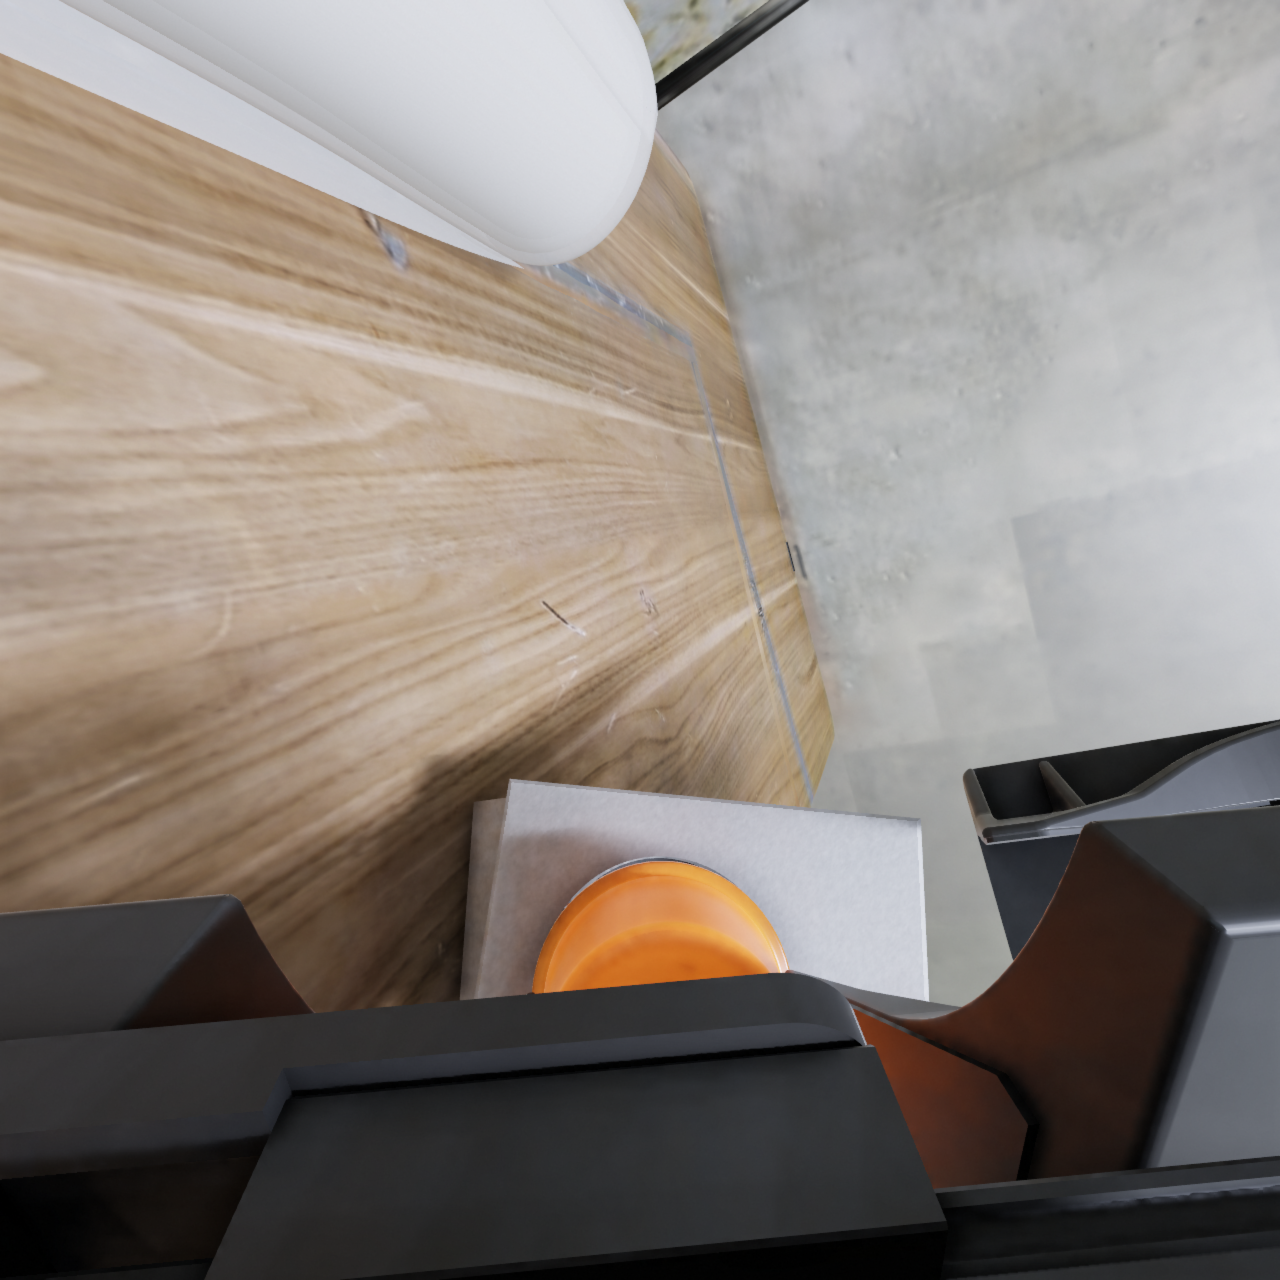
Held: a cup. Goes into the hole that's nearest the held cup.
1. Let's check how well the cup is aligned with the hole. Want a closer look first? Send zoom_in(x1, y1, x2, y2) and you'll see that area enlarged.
zoom_in(440, 830, 890, 1280)
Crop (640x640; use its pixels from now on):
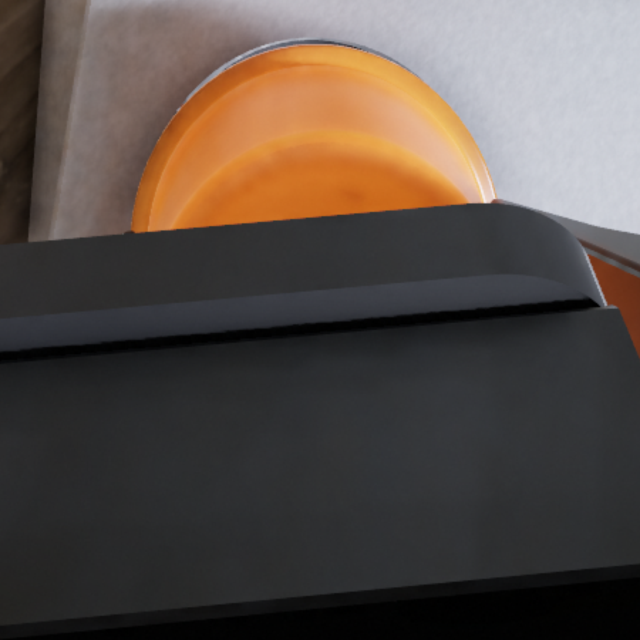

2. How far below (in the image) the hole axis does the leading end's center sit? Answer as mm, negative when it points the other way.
-0.3

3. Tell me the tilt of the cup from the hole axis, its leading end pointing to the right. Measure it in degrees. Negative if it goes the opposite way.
-1

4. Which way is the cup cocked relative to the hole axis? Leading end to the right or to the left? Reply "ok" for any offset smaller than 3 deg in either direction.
ok

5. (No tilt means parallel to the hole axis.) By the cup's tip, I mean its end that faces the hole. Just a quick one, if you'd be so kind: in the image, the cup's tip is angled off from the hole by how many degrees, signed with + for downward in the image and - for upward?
-8°

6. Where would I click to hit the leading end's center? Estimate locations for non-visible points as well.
[316, 236]

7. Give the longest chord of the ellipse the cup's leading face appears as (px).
402 px

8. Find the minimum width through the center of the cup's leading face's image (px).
367 px

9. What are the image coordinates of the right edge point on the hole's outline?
[491, 223]

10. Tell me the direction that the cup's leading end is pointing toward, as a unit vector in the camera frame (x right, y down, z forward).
[-0.01, 0.20, 0.98]

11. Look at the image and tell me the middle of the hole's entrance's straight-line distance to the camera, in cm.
19.5 cm

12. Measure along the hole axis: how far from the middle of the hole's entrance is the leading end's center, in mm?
Hard to tell when looking along the axis: probably 2 to 22 mm. A look from the side would settle it.

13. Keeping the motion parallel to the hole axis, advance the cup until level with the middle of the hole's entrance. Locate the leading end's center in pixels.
[314, 220]
